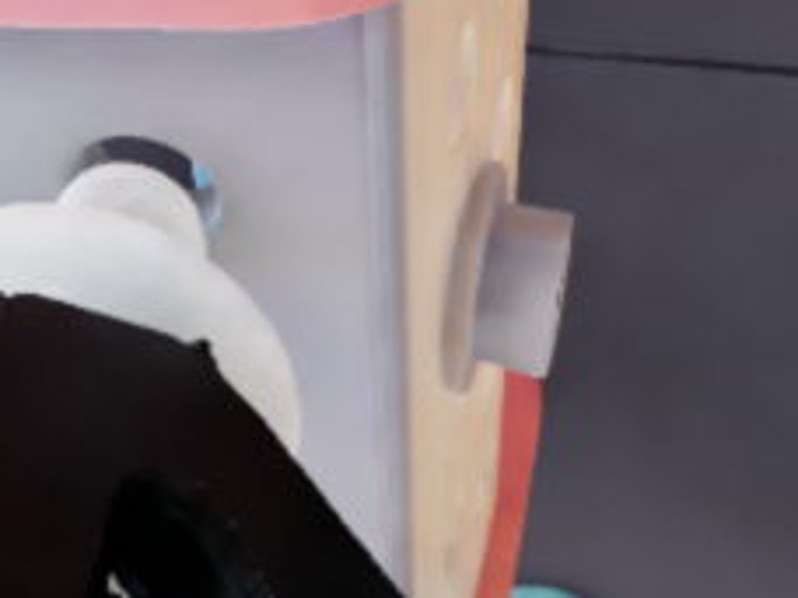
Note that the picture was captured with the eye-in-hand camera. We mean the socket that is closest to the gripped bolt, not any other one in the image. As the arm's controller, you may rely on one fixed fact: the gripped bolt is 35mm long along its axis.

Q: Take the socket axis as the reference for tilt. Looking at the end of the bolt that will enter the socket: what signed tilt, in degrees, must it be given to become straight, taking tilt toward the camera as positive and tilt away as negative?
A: 14°
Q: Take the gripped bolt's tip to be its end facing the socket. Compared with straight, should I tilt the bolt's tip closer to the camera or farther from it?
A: Closer to the camera.
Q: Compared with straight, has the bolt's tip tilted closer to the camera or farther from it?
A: Farther from the camera.
